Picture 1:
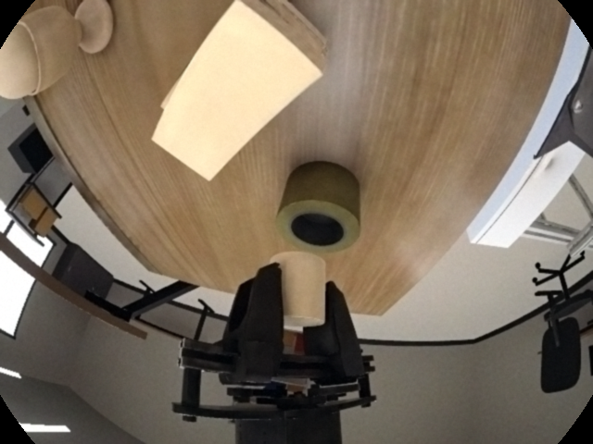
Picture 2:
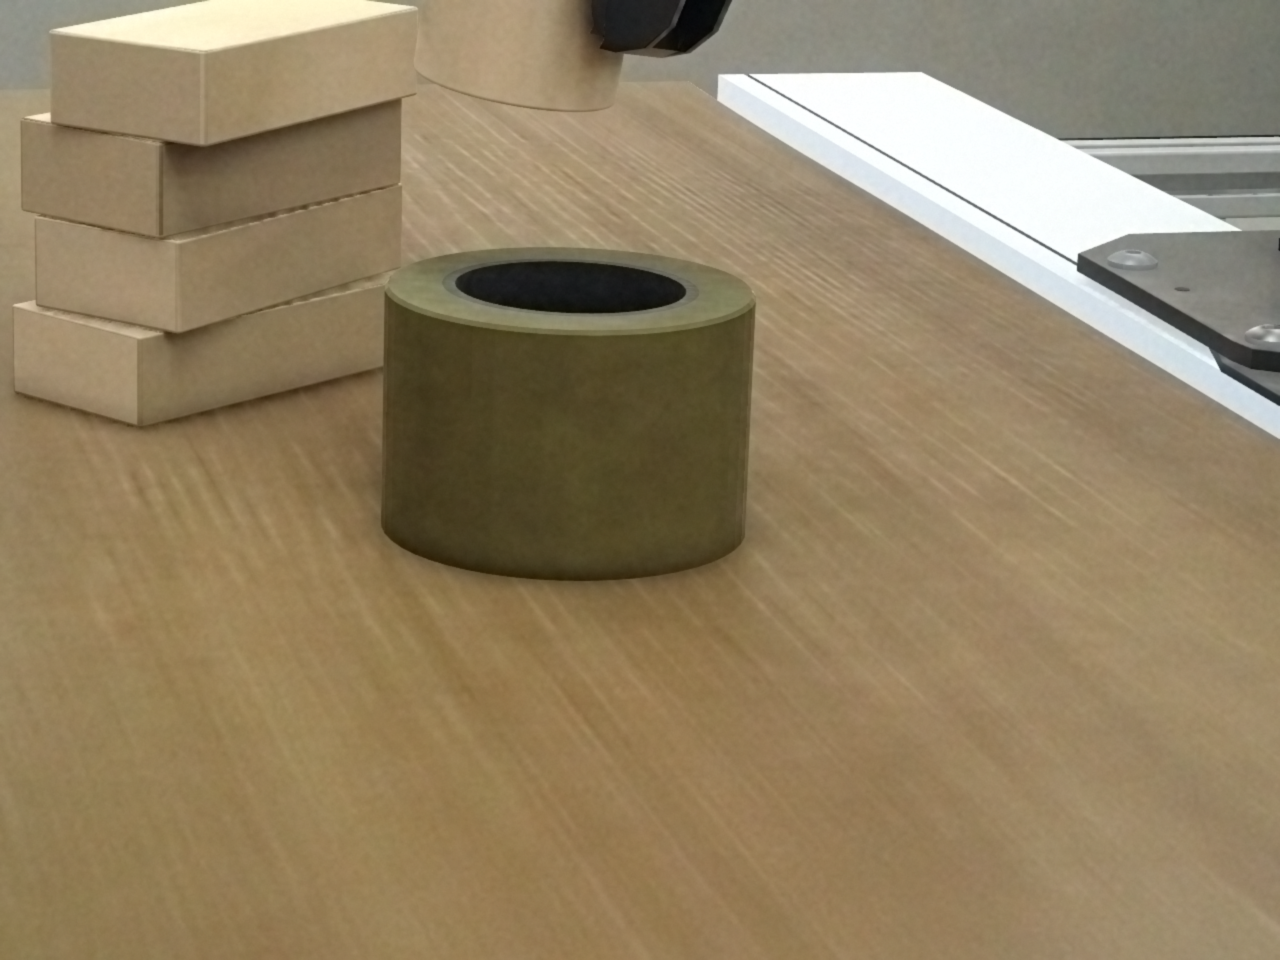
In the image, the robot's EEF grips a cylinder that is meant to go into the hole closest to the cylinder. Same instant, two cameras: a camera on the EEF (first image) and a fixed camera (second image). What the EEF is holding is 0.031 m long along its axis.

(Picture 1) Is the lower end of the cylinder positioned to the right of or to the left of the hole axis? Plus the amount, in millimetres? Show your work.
Leading end at (298, 263), hole at (317, 230)
Gap along the axis ≈ 27.5 mm
Pushed straight in, it lands at (306, 221)
Its miss has a component of 12.6 px to the left
Scale that way ≈ 1.68 px/mm
Offset = 12.6 / 1.68 = 7.5 mm
=> left, 7.5 mm

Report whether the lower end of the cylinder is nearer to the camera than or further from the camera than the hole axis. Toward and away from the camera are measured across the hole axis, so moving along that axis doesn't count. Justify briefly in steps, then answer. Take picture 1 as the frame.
Picture 1: leading end at (298, 263), hole at (317, 230)
Picture 2: leading end at (514, 84), hole at (570, 286)
Let g be the gap along the axis, d the offset away from picture 1's camera, and s the offset to the right in picture 1
s ≈ -7.5 mm
In picture 1 it looks 18.0 mm out along the axis: 0.81 g + 0.59 d + 0.02 s = 18.0
In picture 2 it looks 28.0 mm out along the axis: 0.97 g - 0.22 d + 0.05 s = 28.0
Solving: g = 27.6 mm, d = -7.2 mm
=> nearer

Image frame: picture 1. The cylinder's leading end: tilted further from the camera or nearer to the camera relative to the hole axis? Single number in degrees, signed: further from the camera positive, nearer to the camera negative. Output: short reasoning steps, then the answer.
If it were straight, the cylinder would be seen about 62° from end-on
It's seen about 66° from end-on
Its back end leans 66 - 62 = 4° further from the camera, so its leading end points nearer to the camera
=> -4

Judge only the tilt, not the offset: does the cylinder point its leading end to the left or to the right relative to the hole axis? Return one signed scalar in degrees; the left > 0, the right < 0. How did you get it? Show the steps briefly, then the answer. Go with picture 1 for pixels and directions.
Leading end at (298, 263)
30 mm back along its center line: (295, 320)
If it were straight, that would be at (287, 318)
The difference has a component of 8.1 px to the right
At about 2.15 px/mm, that's 8.1 / 2.15 = 3.8 mm
Its back end leans asin(3.8 / 30) = 7° that way, so its leading end points to the left
=> +7
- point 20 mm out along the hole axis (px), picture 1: (312, 259)
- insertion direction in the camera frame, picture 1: [0.17, -0.78, 0.61]
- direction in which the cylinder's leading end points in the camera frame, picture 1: [0.05, -0.83, 0.55]
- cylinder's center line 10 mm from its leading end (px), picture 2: (526, 14)
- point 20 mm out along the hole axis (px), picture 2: (575, 146)
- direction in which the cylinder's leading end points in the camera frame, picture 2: [-0.17, 0.93, 0.31]
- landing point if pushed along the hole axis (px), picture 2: (509, 276)

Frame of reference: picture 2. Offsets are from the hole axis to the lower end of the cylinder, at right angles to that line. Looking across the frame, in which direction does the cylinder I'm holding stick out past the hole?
To the left.
